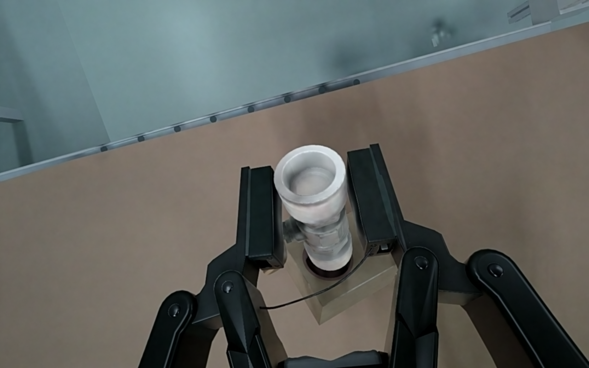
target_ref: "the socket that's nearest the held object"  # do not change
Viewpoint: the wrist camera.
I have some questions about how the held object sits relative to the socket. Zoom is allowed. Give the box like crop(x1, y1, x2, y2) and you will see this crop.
crop(230, 60, 450, 280)
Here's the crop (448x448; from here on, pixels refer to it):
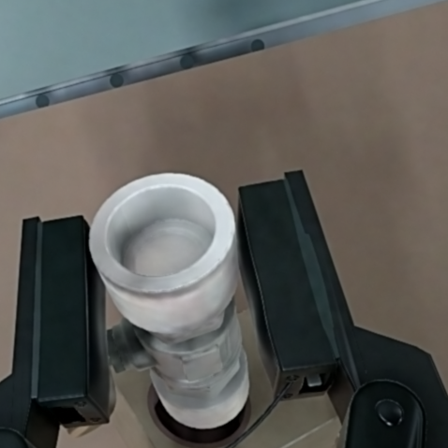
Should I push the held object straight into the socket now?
Not yet. Swing the held object's back end 9° to the right and 17° away from the viewer, pivoting on its leading end. Then push it straight in.
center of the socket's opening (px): x=198, y=401
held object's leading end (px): x=203, y=383
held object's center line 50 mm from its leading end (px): x=186, y=324
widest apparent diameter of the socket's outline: 93 px
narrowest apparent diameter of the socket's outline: 77 px
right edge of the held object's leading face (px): x=248, y=390
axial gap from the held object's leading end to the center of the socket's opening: 12.4 mm
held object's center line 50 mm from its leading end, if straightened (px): x=219, y=289
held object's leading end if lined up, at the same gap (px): x=202, y=382
